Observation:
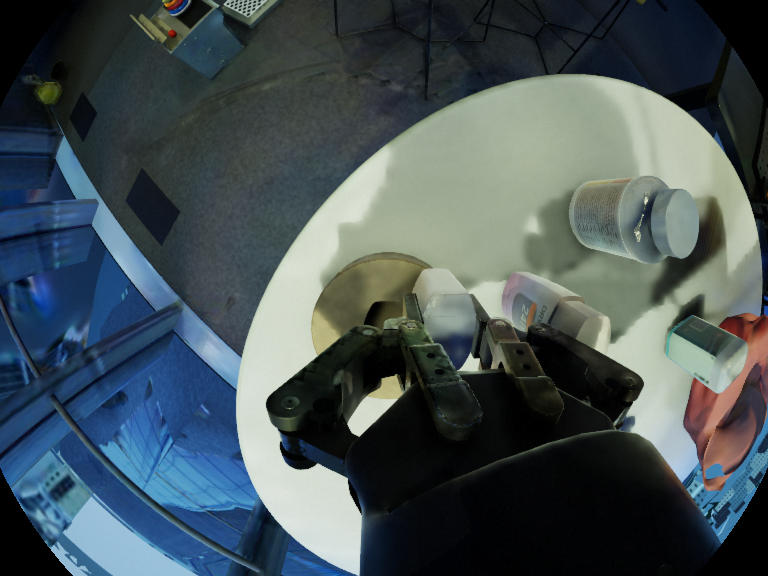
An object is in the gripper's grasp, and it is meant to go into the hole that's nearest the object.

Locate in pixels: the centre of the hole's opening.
[387, 336]
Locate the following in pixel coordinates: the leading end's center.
[433, 303]
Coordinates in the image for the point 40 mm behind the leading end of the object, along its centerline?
[447, 335]
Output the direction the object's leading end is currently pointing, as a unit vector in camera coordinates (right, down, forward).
[-0.02, -0.35, 0.94]
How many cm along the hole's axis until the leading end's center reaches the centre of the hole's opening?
0.50 cm
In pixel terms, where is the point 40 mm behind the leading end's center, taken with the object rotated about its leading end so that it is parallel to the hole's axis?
[443, 327]
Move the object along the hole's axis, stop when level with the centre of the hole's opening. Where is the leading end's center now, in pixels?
[432, 300]
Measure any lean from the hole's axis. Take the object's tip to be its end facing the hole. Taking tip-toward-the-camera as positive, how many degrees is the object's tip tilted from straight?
7 degrees
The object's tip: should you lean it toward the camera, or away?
away
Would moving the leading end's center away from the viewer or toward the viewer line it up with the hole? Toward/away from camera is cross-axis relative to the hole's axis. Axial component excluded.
Away
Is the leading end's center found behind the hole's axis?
No
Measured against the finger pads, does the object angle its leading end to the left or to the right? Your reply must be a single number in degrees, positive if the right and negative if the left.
-1
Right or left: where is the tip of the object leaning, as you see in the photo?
left
